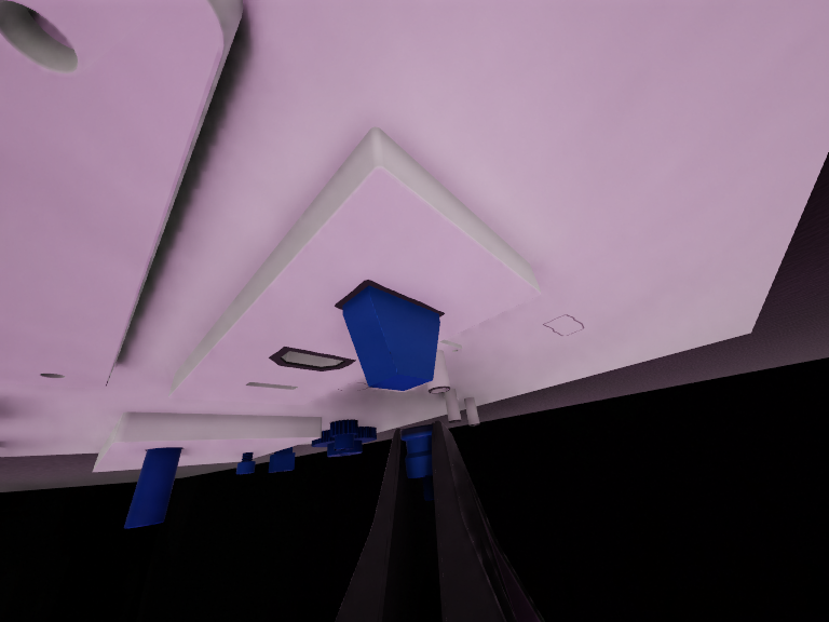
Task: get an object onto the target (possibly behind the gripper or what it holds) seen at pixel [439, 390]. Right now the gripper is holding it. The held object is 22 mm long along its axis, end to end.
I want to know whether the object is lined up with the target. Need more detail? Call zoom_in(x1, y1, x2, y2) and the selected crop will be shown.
zoom_in(350, 380, 540, 570)
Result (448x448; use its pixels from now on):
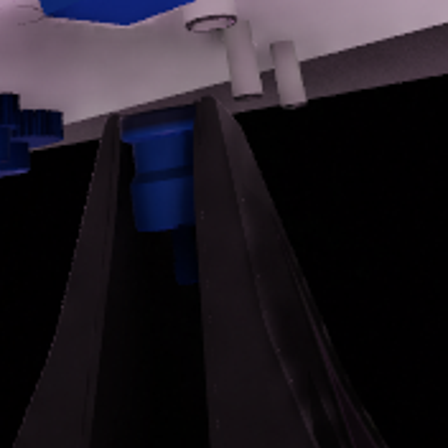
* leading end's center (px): [164, 110]
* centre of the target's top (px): [211, 25]
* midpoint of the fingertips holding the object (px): [179, 119]
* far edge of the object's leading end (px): [166, 112]
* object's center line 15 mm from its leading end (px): [181, 226]
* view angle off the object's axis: 87 degrees

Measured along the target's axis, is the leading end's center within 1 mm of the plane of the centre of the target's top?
no
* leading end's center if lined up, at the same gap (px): [224, 102]
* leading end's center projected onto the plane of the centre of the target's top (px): [154, 32]

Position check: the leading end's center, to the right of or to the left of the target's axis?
left

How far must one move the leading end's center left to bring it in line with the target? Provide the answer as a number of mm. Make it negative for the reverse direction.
-9

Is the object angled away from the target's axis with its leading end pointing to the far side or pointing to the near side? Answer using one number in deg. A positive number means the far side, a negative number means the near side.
-4
